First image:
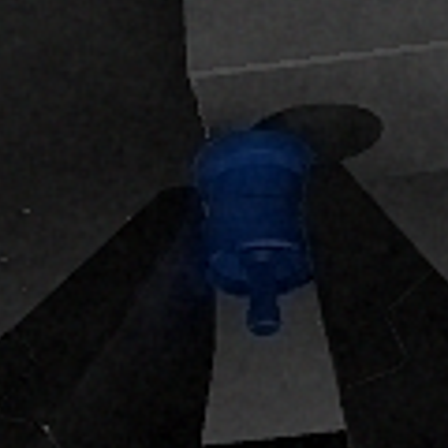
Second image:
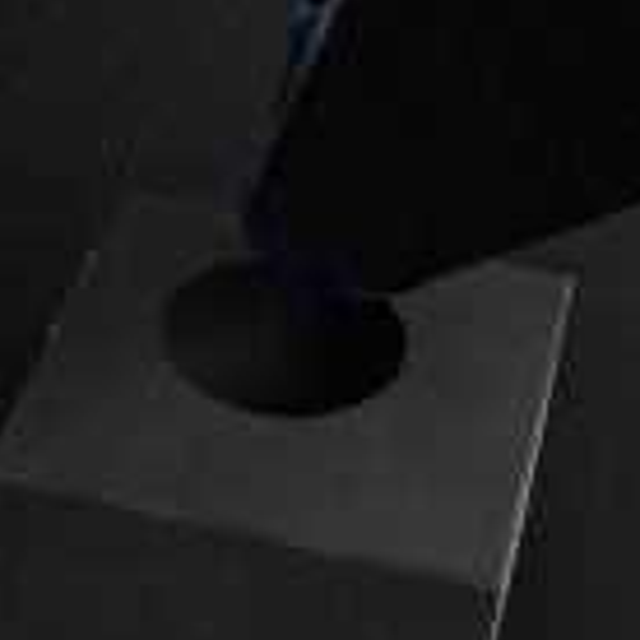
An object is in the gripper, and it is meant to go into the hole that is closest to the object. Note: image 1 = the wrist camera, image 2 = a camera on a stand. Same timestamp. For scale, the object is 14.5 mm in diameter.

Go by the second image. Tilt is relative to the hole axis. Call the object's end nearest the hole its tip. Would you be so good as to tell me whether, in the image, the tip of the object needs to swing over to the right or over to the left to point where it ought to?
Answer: It needs to swing 8° over to the right.

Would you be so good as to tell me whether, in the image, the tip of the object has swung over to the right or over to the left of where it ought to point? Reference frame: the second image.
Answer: It has swung 8° over to the left.

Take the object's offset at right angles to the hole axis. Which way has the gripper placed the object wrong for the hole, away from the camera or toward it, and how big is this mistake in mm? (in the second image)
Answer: Away from the camera, 7.0 mm.

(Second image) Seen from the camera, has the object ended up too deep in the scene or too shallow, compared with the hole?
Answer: Too deep

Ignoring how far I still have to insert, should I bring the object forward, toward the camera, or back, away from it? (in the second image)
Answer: I should bring it forward.

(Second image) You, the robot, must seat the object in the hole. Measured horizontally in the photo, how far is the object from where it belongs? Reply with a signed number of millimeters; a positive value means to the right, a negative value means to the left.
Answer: +3.2 mm

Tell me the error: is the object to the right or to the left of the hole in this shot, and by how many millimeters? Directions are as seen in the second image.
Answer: To the right, 3.2 millimeters

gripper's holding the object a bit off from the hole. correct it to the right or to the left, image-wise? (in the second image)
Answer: to the left
